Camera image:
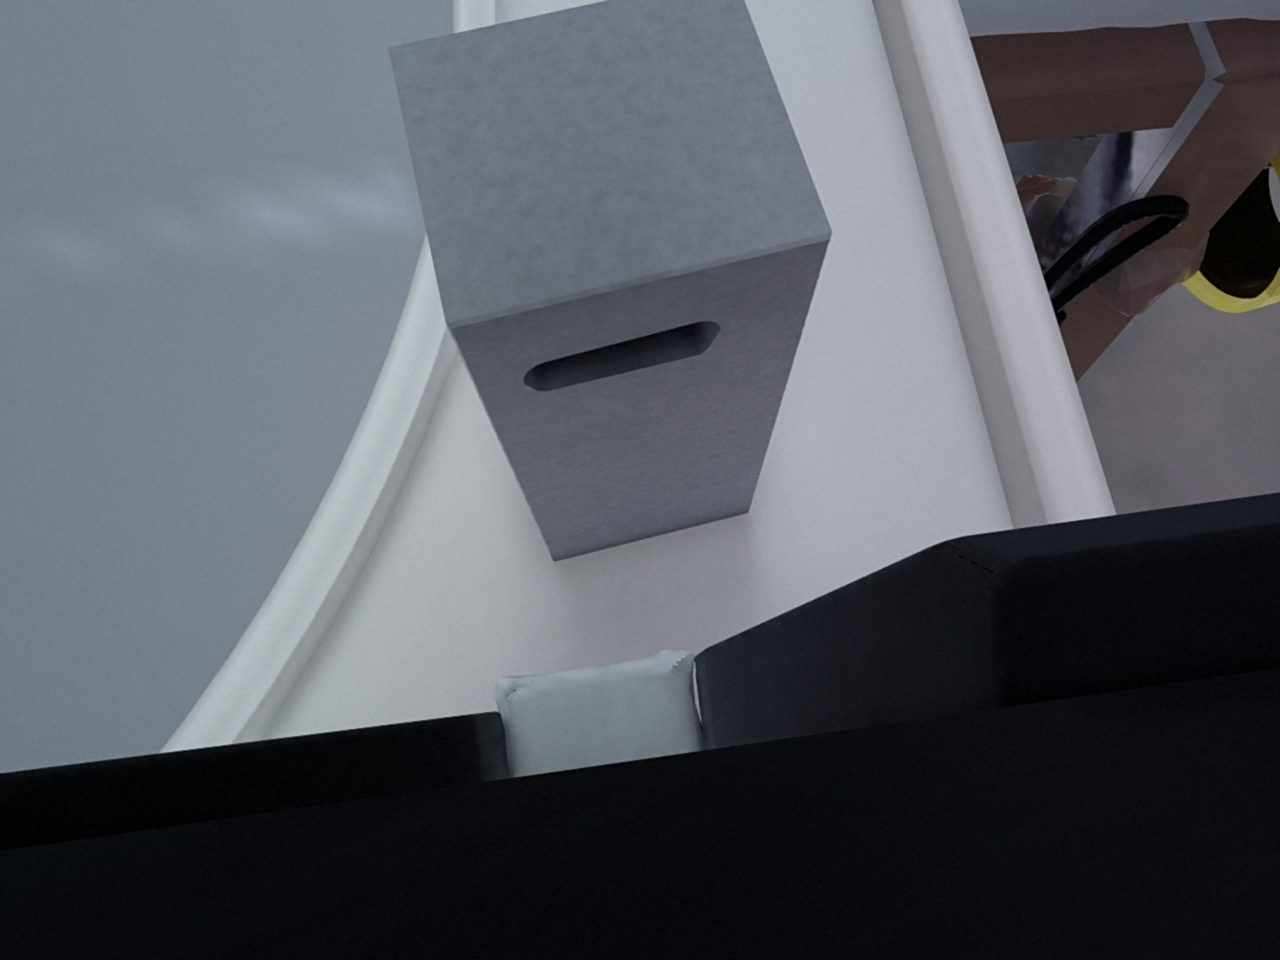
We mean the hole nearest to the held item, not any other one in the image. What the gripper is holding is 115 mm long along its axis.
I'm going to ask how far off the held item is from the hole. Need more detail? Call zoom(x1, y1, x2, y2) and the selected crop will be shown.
zoom(110, 260, 720, 870)
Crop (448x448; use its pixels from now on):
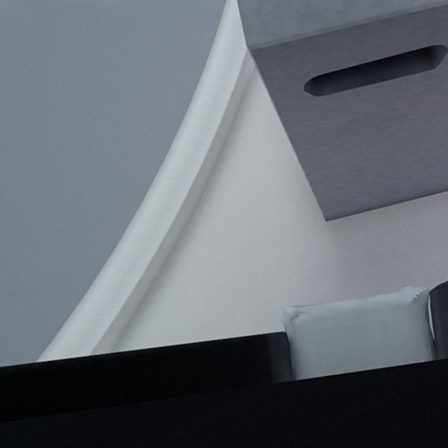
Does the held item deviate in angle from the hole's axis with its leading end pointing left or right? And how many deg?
Right, 7°
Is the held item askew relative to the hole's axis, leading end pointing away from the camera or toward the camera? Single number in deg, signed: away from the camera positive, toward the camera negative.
-6
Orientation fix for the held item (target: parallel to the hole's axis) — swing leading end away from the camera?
Yes
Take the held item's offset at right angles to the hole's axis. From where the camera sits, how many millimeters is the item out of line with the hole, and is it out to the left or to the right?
12 mm, to the left
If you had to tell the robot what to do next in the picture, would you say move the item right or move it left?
I'd say move it right.
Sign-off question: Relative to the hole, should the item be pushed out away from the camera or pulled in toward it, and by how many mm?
In toward the camera, 2 mm
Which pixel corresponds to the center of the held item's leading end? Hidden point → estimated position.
(354, 293)
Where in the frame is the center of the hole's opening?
(376, 71)
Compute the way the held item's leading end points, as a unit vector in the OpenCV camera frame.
[-0.14, -0.96, 0.23]
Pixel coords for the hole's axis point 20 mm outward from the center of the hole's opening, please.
(407, 184)
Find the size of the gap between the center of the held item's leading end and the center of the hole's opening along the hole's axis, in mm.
34 mm
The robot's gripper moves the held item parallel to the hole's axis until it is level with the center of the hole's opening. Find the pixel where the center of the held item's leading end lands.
(307, 95)
